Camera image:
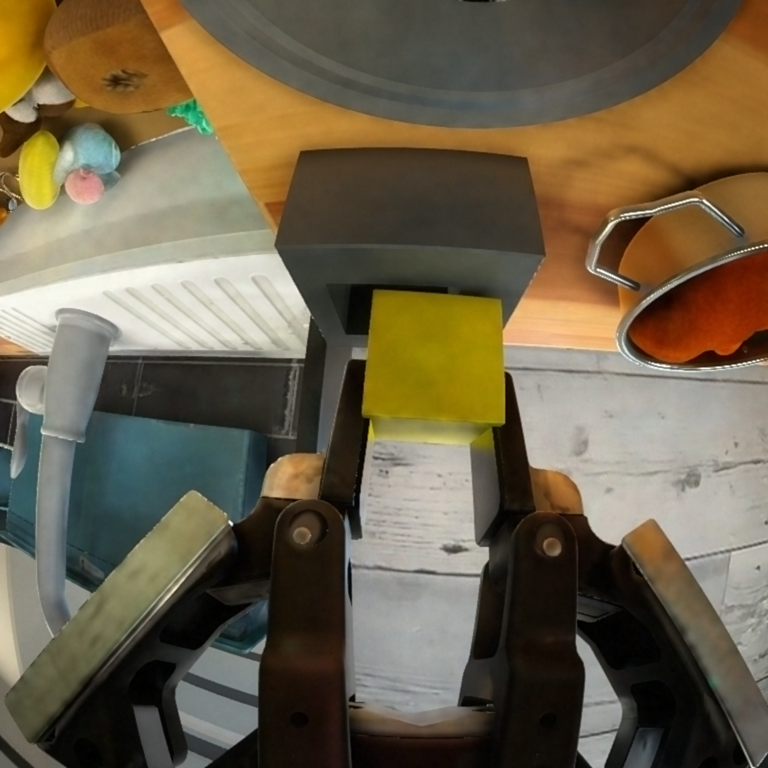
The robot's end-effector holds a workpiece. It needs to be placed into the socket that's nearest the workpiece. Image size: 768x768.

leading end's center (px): (431, 322)
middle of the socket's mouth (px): (394, 314)
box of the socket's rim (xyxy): [325, 283, 460, 339]
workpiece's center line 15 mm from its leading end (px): (429, 378)
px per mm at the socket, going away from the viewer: 1.6
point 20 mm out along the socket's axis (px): (389, 386)
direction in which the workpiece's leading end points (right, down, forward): [0.07, -0.95, 0.29]
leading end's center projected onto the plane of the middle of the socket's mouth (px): (431, 310)
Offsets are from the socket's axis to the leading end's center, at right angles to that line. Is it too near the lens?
Yes
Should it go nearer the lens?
No
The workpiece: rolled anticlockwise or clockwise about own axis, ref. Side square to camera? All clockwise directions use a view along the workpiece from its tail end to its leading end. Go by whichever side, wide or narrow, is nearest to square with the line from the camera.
clockwise
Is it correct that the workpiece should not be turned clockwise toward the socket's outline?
Yes
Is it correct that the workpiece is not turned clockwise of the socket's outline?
No
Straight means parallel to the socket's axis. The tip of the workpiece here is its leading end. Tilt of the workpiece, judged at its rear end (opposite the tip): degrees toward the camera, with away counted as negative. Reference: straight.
2.2°
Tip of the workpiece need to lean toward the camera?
Yes
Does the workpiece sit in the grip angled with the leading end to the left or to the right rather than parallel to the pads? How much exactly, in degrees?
0.5 deg left
